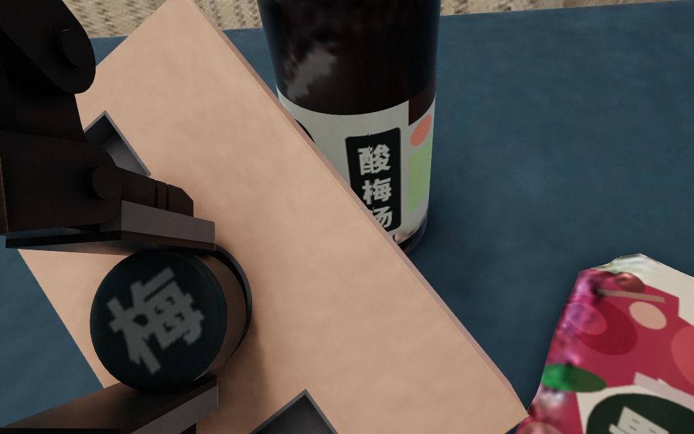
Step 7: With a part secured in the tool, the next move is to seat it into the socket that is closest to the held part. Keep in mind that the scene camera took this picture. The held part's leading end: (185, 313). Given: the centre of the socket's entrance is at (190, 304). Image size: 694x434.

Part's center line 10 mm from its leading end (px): (165, 317)
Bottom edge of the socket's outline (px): (200, 366)
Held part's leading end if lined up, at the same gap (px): (178, 307)
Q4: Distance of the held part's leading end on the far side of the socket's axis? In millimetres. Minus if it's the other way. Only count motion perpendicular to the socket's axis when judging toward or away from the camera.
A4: -1.5
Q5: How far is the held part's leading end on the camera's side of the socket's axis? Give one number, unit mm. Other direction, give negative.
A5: 1.5
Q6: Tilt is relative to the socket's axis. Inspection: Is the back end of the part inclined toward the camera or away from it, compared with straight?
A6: The back end is inclined 6° toward the camera.
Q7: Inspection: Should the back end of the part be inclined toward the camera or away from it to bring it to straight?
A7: The back end should be inclined 6° away from the camera.
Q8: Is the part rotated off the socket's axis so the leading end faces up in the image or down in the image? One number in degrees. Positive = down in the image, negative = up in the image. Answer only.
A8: 1
